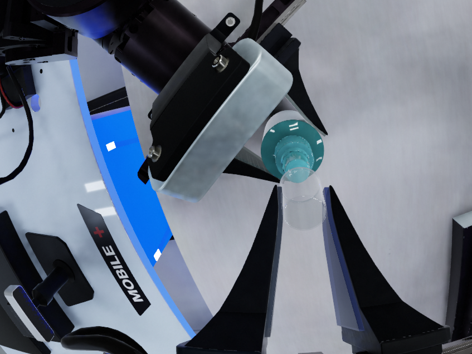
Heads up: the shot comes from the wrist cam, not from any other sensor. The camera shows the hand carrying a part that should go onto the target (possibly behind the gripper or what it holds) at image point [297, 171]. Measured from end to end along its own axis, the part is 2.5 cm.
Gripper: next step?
Tilt the part's rear end 9° closer to the camera, pivoting on its leading end. Then guide it straight on.
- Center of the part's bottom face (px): (300, 185)
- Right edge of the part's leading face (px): (320, 181)
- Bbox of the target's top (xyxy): [284, 159, 310, 183]
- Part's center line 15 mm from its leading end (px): (302, 201)
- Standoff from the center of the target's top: 22.8 mm
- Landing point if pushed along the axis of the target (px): (297, 170)
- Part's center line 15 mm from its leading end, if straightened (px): (302, 196)
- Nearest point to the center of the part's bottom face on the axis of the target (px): (300, 185)
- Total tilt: 9°
